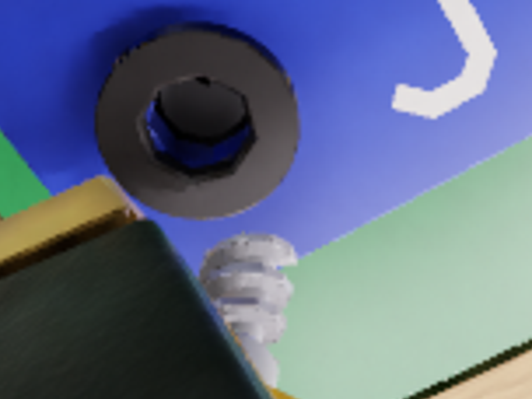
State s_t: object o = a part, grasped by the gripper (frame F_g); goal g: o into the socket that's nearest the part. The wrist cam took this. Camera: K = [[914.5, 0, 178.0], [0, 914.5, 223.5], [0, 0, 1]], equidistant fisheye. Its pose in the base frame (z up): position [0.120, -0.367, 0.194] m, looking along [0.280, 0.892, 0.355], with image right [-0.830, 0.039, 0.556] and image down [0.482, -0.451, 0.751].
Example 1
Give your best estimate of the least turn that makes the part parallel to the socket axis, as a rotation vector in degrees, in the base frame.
[4, 0, -11]
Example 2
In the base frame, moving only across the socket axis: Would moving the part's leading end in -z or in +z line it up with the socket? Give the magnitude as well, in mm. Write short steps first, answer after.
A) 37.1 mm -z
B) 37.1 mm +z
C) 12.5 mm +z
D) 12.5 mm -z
Move right ≈ -7.7 mm, along [-0.79, -0.05, 0.62]
Move away from the camera ≈ -9.8 mm, along [0.61, 0.04, 0.79]
z: -7.7 × 0.62 + -9.8 × 0.79 = -12.5 mm
Final answer: D
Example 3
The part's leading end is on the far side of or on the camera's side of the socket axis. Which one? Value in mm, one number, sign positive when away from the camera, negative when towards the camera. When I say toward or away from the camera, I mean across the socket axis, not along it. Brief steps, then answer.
Leading end at (251, 252), socket at (196, 130)
Gap along the axis ≈ 9.7 mm
Pushed straight in, it lands at (253, 211)
Its miss has a component of 75.0 px away from the camera
Scale that way ≈ 7.66 px/mm
Offset = 75.0 / 7.66 = 9.8 mm
Final answer: 9.8
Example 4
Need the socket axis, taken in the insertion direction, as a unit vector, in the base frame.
[-0.06, 1.00, 0.00]
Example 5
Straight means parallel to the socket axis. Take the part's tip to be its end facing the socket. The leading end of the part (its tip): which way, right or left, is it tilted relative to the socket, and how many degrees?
Right, 6°
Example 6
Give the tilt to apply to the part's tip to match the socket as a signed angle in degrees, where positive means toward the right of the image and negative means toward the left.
-6°
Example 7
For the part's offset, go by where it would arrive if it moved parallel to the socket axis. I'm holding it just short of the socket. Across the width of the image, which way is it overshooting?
To the right.
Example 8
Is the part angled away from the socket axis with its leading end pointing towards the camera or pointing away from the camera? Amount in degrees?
Towards, 10°
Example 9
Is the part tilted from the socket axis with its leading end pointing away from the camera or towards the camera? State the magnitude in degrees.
Towards, 10°
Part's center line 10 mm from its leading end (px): (237, 313)
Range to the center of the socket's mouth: 10.6 cm
